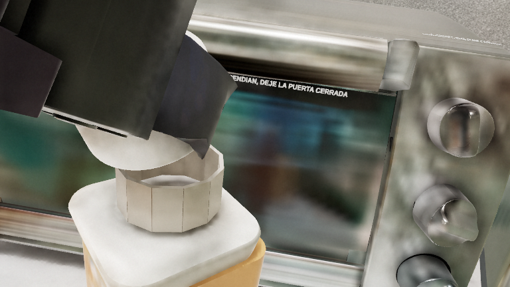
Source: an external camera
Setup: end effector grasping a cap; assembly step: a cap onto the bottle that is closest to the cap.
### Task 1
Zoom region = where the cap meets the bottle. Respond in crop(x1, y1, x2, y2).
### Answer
crop(0, 17, 270, 287)
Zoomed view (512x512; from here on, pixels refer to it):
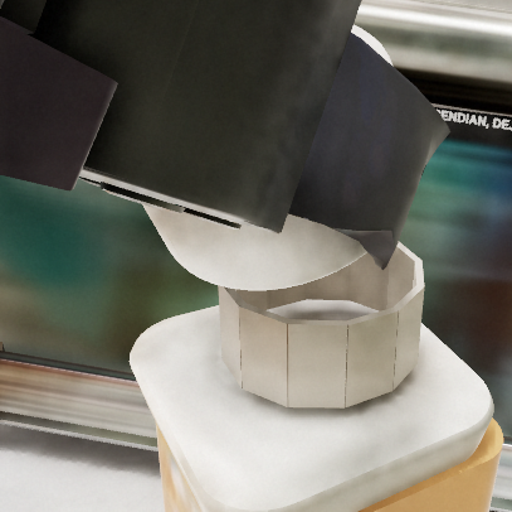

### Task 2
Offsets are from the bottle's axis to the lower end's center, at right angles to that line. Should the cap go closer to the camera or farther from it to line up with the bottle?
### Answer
Farther

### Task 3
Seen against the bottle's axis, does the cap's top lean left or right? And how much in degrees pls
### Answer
17° left

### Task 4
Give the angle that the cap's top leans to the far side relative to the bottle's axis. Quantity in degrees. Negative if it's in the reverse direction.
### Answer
-20

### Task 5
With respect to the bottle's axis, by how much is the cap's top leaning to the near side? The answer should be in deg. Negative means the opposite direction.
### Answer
20
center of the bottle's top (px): (324, 269)
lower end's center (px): (293, 192)
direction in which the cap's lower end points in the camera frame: [0.11, 0.65, 0.75]
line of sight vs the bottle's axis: 60°
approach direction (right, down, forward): [-0.11, 0.88, 0.45]
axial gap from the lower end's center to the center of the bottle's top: 17 mm
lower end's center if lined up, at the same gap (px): (326, 183)
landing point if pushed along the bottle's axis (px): (293, 280)
